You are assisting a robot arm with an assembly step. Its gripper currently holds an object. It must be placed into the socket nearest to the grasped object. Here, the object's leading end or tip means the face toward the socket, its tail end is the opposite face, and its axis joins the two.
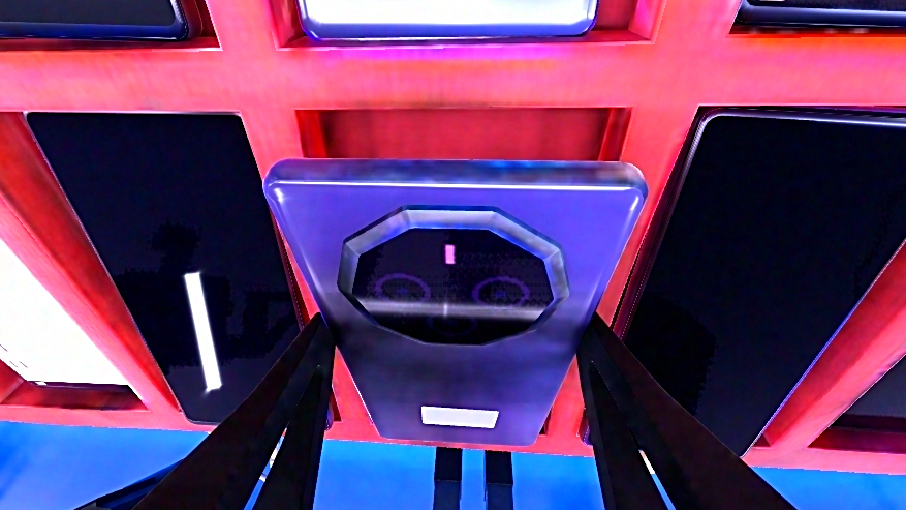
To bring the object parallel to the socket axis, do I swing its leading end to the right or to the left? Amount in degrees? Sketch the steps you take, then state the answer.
Leading end at (454, 348)
10 mm back along its center line: (453, 376)
If it were straight, that would be at (453, 373)
The difference has a component of 0.3 px to the right
At about 2.96 px/mm, that's 0.3 / 2.96 = 0.1 mm
Its tail end leans asin(0.1 / 10) = 1° that way, so its leading end points to the left
Answer: Right, 1°

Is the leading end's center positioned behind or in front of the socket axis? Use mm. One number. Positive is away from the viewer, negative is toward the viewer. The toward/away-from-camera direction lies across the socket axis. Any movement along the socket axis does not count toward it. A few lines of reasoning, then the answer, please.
Leading end at (454, 348), socket at (458, 319)
Gap along the axis ≈ 15.9 mm
Pushed straight in, it lands at (456, 315)
Its miss has a component of 4.0 px toward the viewer
Scale that way ≈ 1.74 px/mm
Offset = 4.0 / 1.74 = 2.3 mm
Answer: -2.3

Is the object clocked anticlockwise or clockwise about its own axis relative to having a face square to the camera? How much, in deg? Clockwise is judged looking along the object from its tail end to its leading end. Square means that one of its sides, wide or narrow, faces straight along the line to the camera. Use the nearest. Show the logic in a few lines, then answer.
Across its leading end, its midline runs from (349, 344) to (563, 353)
Square to the camera, that would run from (348, 343) to (563, 354)
So it's rolled about 2° anticlockwise
Answer: Anticlockwise, 2°

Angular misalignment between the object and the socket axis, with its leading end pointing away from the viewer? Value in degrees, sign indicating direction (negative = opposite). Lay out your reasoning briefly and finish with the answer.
Leading end at (454, 348)
10 mm back along its center line: (453, 376)
If it were straight, that would be at (453, 373)
The difference has a component of 3.2 px away from the viewer
At about 1.78 px/mm, that's 3.2 / 1.78 = 1.8 mm
Its tail end leans asin(1.8 / 10) = 10° that way, so its leading end points toward the viewer
Answer: -10
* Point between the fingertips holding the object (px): (453, 320)
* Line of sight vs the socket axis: 48°
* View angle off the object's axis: 63°
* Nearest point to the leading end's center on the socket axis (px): (456, 352)
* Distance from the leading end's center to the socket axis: 2.4 mm
